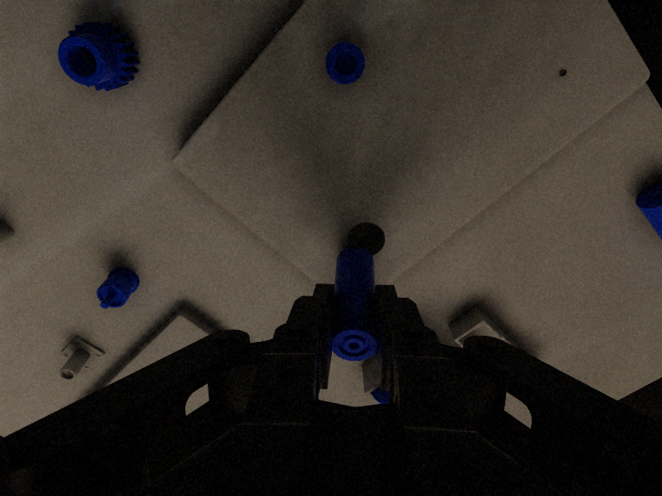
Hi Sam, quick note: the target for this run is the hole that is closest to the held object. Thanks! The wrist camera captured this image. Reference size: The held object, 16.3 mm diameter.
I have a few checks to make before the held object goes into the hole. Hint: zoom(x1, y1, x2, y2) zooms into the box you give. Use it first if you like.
zoom(270, 210, 480, 420)
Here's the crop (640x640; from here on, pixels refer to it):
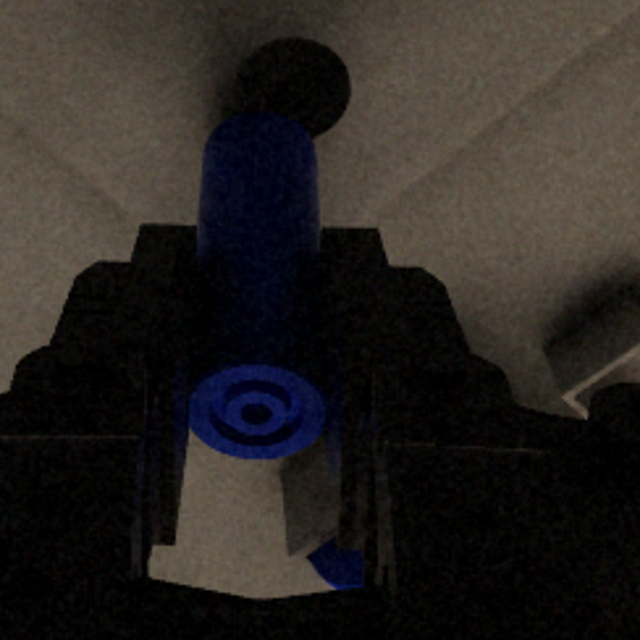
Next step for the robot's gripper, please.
Swing the held object's rear end 4° to the right and 5° nearer to the camera, pivoting on its leading end. Move the held object 6 mm to the right and 7 mm nearer to the camera. Then push it straight in.
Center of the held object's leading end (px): (259, 156)
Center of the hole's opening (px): (291, 91)
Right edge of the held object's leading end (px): (316, 152)
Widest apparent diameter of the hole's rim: 118 px
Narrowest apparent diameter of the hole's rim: 103 px
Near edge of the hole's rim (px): (285, 38)
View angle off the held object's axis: 36°
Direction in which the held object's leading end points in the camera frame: [0.05, -0.56, 0.82]
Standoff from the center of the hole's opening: 5 mm
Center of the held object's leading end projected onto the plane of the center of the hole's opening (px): (258, 138)
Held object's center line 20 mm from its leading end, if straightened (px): (267, 235)
